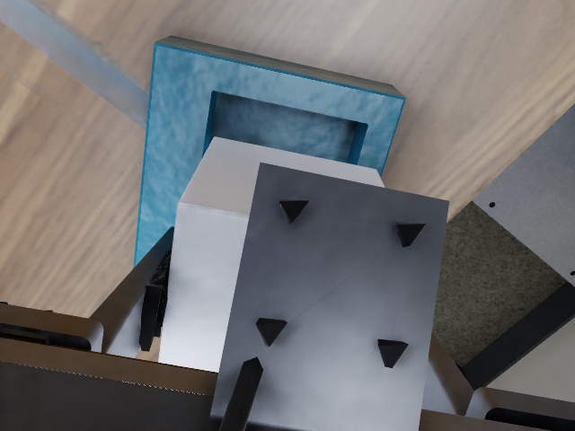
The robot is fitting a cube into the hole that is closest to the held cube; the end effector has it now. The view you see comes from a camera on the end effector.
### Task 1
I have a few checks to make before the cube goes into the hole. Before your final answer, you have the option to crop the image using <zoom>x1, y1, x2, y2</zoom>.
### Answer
<zoom>120, 0, 470, 350</zoom>
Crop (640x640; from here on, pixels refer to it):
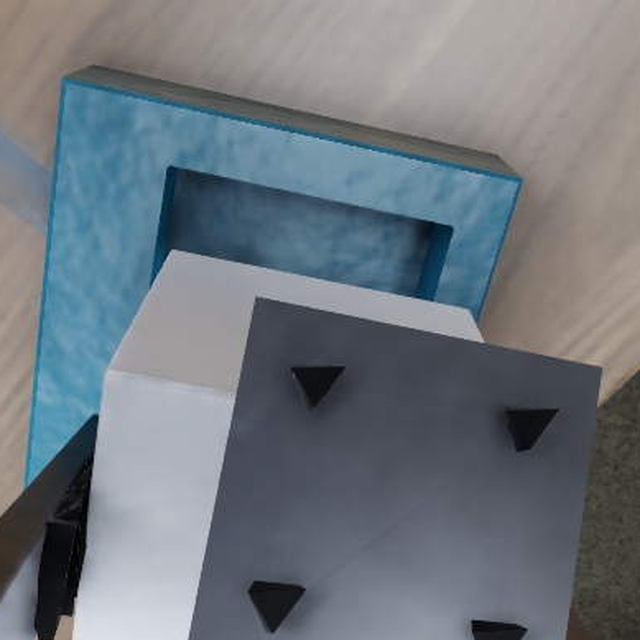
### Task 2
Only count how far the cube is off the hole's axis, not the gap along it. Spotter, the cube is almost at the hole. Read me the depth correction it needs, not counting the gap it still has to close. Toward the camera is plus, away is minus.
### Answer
+8.2 mm
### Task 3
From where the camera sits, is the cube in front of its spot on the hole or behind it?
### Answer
behind
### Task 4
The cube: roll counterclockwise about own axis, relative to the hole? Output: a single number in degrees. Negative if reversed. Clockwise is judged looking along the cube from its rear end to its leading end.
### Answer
+0.4
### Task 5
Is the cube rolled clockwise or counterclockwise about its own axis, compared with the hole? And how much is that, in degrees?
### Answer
0.4 degrees counterclockwise
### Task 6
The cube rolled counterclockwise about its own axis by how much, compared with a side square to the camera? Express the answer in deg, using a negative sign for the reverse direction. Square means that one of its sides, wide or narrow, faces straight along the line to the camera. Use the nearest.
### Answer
-8.6
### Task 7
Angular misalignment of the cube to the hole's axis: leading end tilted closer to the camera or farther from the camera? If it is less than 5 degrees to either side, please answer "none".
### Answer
none
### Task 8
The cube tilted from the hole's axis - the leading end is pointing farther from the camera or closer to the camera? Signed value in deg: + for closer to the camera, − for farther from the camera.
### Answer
-0.2
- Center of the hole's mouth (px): [283, 330]
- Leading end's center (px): [292, 412]
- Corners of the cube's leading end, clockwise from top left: [170, 247], [470, 308], [396, 553], [132, 506]
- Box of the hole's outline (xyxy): [129, 164, 454, 471]
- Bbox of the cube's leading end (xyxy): [132, 247, 470, 553]
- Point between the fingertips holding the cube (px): [285, 501]
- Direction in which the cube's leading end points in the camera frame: [0.01, -0.42, 0.91]
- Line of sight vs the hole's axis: 21.1 degrees
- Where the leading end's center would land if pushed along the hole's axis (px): [294, 360]
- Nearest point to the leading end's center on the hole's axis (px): [280, 379]
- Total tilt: 0.6 degrees
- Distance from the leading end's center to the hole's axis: 8.7 mm
